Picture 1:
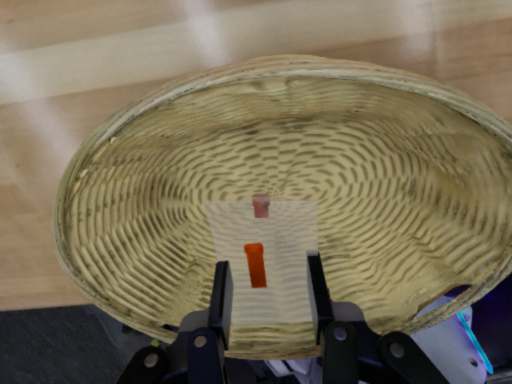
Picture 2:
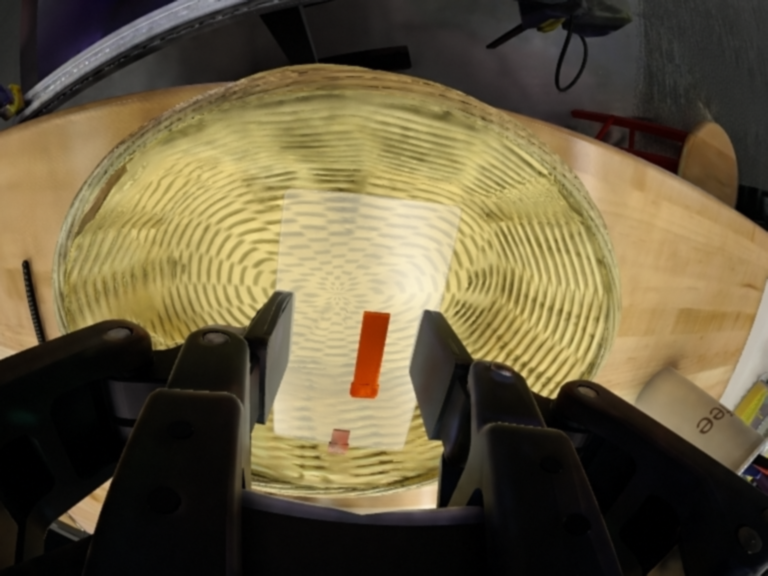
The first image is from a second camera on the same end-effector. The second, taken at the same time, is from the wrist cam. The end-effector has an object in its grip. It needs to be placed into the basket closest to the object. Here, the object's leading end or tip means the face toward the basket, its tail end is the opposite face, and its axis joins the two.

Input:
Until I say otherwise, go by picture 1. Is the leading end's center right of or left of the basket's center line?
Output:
Left
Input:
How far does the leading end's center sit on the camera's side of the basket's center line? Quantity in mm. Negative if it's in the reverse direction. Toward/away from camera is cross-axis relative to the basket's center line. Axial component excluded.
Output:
-12.0
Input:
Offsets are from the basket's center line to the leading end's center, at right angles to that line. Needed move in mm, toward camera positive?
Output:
12.0 mm
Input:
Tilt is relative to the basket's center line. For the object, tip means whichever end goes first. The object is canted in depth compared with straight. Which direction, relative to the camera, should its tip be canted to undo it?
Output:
Away from the camera
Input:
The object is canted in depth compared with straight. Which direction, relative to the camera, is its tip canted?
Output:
Toward the camera
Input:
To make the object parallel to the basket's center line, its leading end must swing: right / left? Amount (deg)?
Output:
Right, 1 degree
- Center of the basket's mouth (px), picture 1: (276, 246)
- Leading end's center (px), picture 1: (268, 269)
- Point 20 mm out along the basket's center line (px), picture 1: (276, 275)
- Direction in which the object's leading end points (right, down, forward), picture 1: [0.04, -0.56, 0.83]
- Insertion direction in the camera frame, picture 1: [0.05, -0.49, 0.87]
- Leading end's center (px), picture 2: (352, 341)
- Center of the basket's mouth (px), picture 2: (334, 362)
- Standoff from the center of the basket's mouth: 3.9 mm
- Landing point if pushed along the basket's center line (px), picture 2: (352, 334)
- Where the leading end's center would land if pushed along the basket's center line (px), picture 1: (268, 264)
